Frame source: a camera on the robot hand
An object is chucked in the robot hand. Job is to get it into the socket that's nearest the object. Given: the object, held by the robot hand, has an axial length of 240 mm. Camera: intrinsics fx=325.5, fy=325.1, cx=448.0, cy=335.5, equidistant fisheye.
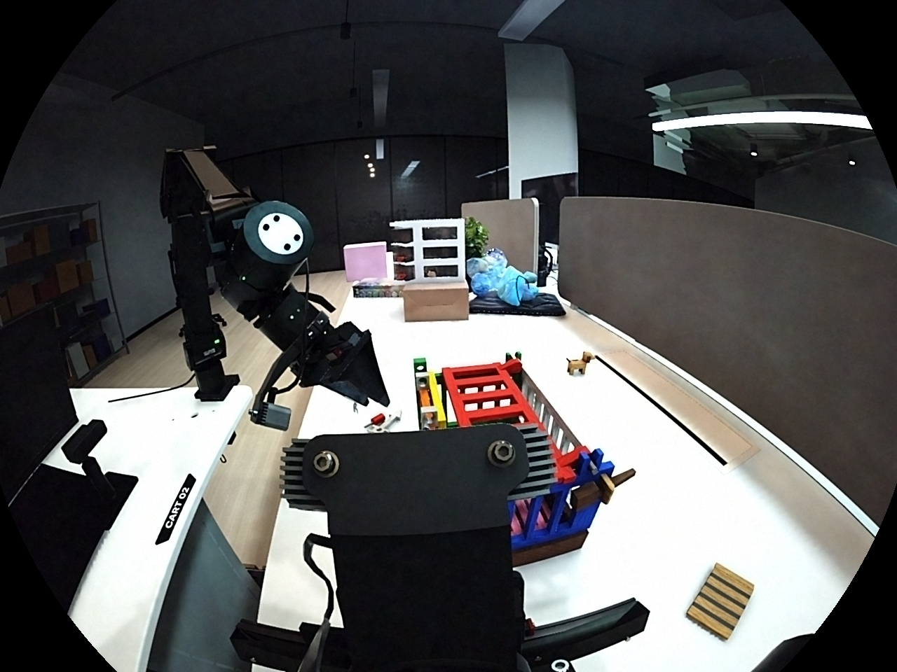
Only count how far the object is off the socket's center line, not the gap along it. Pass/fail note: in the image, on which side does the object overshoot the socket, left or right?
Left
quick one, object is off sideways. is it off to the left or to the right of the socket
to the left
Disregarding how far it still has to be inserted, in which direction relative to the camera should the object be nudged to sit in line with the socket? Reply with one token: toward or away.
toward
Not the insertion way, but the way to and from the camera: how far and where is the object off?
4 mm too far from the camera
